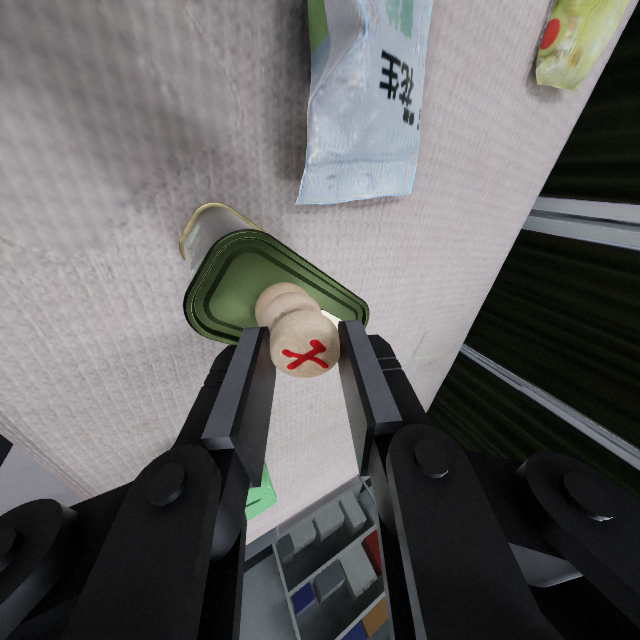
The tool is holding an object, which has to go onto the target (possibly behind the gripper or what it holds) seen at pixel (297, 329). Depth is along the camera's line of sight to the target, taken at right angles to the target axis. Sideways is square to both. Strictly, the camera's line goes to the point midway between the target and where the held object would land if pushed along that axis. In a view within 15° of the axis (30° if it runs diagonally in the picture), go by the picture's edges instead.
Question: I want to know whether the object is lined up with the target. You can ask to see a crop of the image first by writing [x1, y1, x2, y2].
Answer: [200, 270, 340, 410]
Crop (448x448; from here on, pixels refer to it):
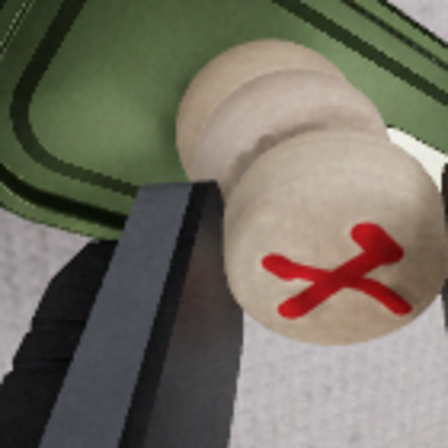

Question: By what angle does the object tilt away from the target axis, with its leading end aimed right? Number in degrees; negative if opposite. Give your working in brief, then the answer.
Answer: Leading end at [336, 212]
10 mm back along its center line: [338, 272]
If it were straight, that would be at [378, 265]
The difference has a component of 35.7 px left
At about 9.76 px/mm, that's 35.7 / 9.76 = 3.7 mm
Its tail end leans asin(3.7 / 10) = 22° that way, so its leading end points right
Final answer: 22

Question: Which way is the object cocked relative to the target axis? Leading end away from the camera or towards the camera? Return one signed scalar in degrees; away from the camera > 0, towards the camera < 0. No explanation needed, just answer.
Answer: 12

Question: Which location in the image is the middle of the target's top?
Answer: [312, 189]

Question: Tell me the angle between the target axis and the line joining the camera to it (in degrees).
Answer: 42 degrees

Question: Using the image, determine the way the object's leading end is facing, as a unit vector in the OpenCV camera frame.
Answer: [-0.07, -0.56, 0.83]

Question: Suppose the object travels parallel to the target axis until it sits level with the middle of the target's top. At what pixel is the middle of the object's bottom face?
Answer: [316, 186]

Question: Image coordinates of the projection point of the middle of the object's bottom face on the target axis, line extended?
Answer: [332, 215]
